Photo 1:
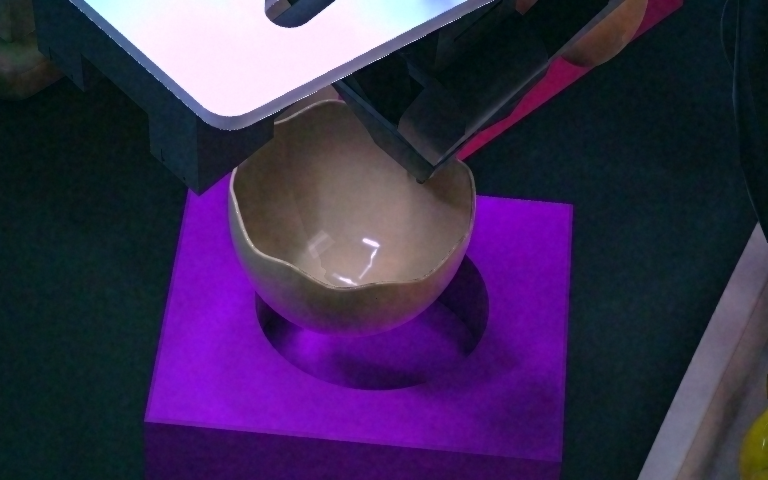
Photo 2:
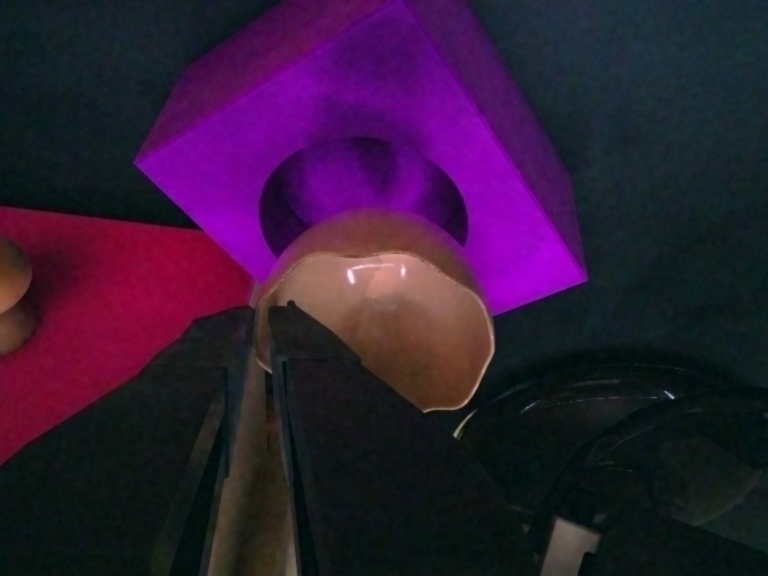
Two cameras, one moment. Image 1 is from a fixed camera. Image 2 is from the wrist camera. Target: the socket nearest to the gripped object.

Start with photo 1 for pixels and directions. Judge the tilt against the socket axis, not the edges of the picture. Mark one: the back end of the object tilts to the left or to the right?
right
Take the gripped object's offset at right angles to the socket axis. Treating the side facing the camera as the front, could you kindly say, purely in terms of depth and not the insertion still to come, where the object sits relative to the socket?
In front of it
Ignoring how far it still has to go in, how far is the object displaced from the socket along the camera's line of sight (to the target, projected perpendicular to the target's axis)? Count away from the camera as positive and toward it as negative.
-0.8 mm
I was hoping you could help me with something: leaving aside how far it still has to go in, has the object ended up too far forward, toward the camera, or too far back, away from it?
forward
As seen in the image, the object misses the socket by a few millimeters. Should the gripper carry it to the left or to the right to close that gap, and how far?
To the right, 6.6 mm
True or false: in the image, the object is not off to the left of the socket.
False
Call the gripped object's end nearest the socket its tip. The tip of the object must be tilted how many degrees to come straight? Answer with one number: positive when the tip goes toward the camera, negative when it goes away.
+3°
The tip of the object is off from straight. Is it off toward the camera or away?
away
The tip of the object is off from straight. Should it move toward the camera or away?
toward
